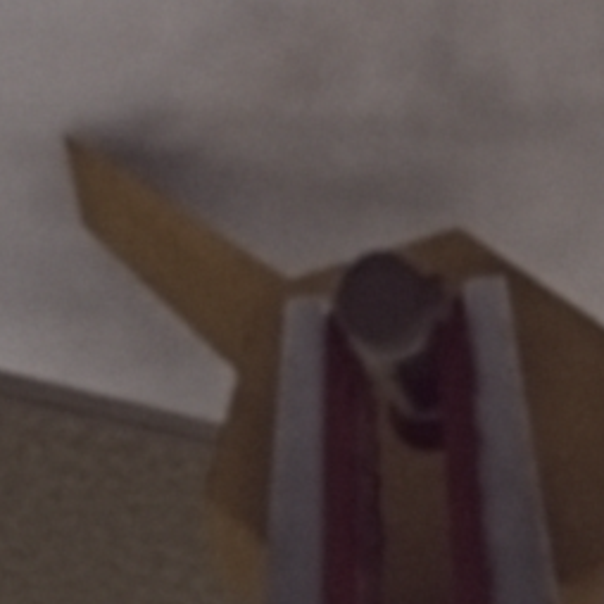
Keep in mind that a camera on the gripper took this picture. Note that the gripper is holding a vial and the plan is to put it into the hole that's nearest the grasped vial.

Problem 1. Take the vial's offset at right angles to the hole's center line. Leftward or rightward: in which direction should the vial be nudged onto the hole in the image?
Rightward
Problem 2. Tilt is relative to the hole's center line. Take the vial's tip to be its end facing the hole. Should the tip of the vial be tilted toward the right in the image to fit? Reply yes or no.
no
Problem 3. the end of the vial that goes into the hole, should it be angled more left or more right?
left
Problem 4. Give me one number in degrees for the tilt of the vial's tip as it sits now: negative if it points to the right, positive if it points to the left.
-5°
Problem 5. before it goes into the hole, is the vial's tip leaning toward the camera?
no
